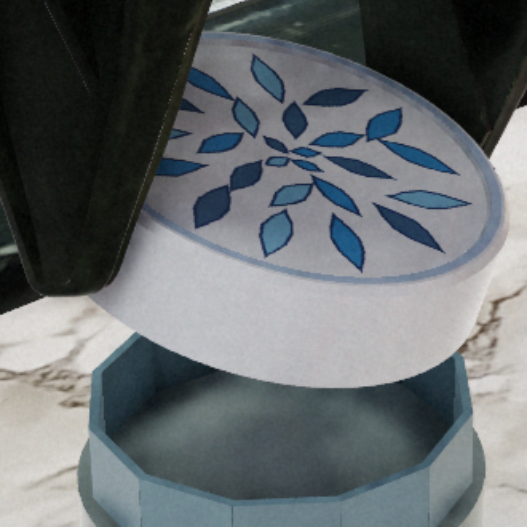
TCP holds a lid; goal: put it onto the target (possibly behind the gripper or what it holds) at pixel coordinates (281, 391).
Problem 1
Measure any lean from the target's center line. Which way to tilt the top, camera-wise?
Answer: Away from the camera.
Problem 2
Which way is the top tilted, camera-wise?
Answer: Toward the camera.
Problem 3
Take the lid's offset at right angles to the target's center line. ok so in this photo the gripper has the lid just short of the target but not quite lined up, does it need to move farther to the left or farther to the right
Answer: farther to the right
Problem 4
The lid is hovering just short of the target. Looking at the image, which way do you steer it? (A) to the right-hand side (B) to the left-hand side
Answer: A
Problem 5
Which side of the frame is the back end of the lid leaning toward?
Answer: Right
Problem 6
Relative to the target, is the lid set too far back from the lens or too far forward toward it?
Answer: Too far forward toward the lens, 2.3 mm.
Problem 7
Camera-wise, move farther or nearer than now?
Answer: Farther
